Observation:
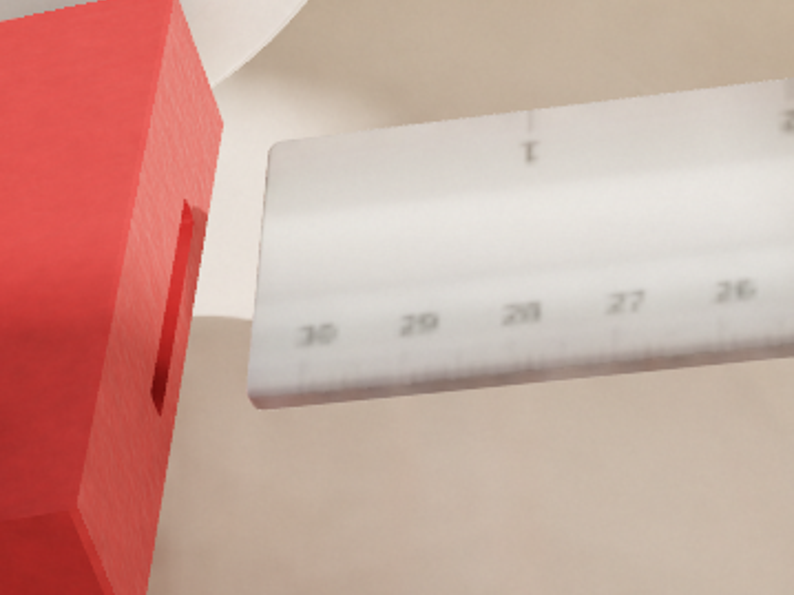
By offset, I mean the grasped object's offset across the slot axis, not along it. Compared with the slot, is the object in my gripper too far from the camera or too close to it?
It's too close to the camera.
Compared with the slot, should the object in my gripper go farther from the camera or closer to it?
It should go farther from the camera.
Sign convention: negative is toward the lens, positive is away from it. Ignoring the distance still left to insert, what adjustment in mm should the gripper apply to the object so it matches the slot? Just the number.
12
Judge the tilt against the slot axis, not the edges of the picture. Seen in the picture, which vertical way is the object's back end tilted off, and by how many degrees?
Down, 4°
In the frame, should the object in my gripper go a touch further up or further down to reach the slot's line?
down
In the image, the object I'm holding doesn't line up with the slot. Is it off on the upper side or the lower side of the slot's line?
upper
